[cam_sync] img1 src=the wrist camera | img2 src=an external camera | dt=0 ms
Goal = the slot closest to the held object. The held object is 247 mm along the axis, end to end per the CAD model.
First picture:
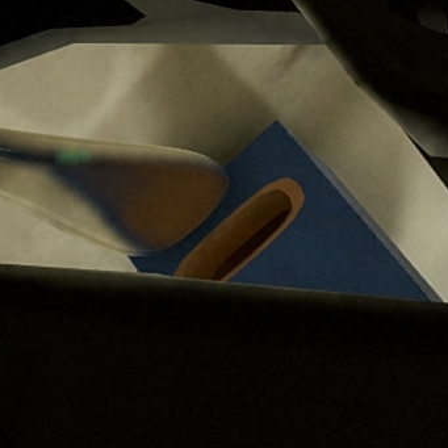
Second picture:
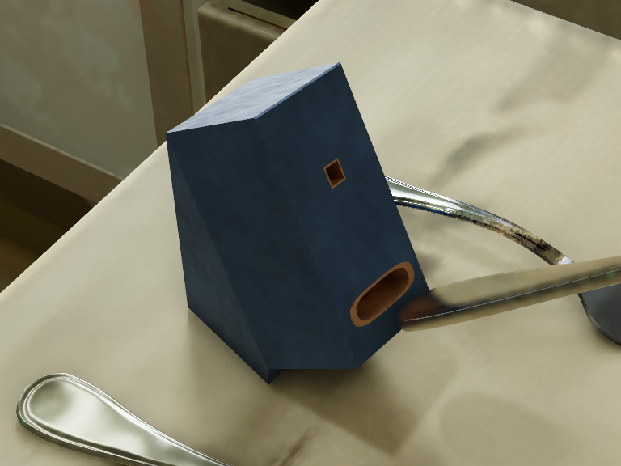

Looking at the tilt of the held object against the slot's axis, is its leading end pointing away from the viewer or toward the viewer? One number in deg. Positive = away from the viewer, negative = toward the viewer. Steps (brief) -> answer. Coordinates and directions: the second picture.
If it were straight, the held object would be seen about 49° from end-on
It's seen about 52° from end-on
Its tail end leans 52 - 49 = 3° away from the viewer, so its leading end points toward the viewer
=> -3
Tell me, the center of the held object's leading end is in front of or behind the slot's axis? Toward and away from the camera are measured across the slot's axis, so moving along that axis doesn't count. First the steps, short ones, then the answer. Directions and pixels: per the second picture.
The second picture: leading end at (405, 313), slot at (383, 293)
The first picture: leading end at (197, 213), slot at (237, 239)
Let g be the gap along the axis, d the offset away from the second picture's camera, and s the offset downward in the second picture
s ≈ 5.9 mm
In the second picture it looks 6.2 mm out along the axis: 0.74 g + 0.67 d - 0.01 s = 6.2
In the first picture it looks 0.0 mm across the axis (down is positive): 0.7 d - 0.72 s = 0.0
Solving: g = 3.0 mm, d = 6.1 mm
=> Behind
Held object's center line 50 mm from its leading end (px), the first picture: (78, 184)
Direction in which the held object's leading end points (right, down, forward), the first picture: [0.42, 0.29, 0.86]
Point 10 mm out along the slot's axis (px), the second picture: (408, 292)
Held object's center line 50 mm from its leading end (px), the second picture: (547, 283)
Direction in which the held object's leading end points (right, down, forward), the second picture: [-0.73, 0.20, 0.66]
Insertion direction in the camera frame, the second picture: [-0.71, 0.06, 0.71]
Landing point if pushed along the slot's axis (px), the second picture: (397, 313)
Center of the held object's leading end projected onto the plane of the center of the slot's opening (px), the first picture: (203, 217)
